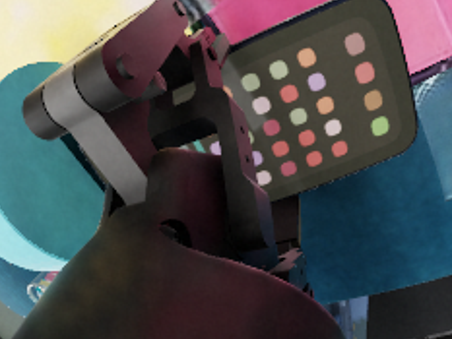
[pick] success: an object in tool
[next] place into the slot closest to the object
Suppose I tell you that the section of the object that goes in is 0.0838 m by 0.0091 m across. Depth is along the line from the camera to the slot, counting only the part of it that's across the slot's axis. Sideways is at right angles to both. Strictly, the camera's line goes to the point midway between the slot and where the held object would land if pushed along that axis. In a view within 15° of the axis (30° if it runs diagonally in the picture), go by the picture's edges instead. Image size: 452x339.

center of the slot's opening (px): (82, 154)
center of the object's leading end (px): (110, 188)
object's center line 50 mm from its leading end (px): (186, 158)
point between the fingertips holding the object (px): (251, 125)
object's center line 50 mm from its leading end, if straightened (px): (175, 160)
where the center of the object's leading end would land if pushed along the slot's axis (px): (98, 193)

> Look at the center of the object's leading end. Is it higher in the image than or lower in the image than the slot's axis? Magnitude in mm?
lower, 25.9 mm

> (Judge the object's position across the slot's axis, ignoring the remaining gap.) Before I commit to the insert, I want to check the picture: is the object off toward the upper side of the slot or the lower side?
It's off toward the lower side in the picture.

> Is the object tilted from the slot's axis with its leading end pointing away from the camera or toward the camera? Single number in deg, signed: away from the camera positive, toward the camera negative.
-14

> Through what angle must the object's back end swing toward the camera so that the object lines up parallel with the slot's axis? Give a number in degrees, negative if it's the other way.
14
